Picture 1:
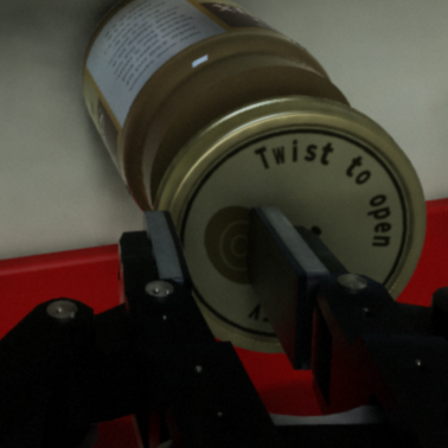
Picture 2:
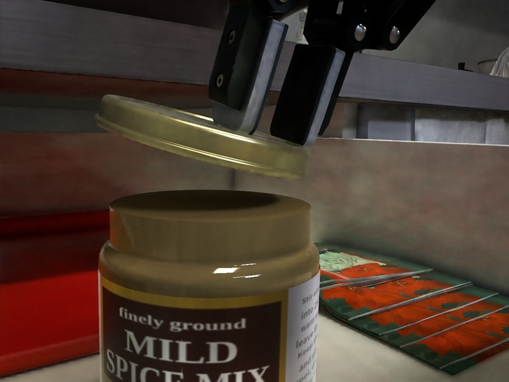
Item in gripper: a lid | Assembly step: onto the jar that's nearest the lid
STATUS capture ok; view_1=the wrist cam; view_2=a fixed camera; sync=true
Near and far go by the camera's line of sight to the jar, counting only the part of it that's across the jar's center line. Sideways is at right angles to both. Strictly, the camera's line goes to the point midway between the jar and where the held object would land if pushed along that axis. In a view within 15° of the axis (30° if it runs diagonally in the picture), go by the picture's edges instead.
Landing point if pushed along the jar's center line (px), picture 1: (254, 188)
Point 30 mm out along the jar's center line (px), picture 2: (213, 112)
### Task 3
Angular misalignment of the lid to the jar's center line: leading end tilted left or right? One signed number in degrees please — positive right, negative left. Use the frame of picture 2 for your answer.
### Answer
-14
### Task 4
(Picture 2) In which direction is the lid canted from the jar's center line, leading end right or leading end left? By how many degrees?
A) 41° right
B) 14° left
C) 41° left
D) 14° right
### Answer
B
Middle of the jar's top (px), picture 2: (212, 202)
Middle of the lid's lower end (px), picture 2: (204, 147)
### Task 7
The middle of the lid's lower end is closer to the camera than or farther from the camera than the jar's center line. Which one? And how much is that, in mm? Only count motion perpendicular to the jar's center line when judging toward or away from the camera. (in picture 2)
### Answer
Farther, 5.7 mm
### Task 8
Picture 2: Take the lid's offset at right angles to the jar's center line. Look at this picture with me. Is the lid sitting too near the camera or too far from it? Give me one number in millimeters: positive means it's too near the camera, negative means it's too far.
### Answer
-5.7 mm
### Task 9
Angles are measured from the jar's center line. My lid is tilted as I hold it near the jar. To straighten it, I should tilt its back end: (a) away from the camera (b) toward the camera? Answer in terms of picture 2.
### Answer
a
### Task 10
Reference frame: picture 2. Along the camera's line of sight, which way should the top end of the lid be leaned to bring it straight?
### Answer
Away from the camera
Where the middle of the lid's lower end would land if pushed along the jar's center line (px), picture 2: (203, 199)
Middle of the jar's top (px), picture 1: (256, 169)
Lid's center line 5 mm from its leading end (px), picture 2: (207, 133)
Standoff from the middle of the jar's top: 18.0 mm
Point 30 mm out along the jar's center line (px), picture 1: (309, 229)
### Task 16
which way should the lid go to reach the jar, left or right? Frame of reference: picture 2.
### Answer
right
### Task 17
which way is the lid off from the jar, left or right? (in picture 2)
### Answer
left
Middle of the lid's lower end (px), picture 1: (283, 223)
